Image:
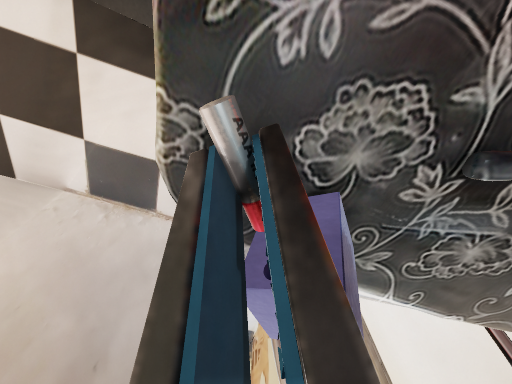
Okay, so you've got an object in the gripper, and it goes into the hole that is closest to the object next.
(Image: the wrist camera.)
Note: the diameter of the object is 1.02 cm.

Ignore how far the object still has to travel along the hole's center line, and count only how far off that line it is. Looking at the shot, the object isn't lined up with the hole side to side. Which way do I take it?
Left

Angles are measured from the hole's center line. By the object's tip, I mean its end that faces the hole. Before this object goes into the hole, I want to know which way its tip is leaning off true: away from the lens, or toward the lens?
Away from the lens

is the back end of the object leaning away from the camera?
no

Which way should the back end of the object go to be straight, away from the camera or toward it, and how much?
Away from the camera, 2 degrees.

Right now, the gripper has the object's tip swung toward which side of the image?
Left

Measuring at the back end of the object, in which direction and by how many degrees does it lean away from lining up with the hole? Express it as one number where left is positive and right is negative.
-3°

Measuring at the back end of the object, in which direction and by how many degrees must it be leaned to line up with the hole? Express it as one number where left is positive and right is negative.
+3°
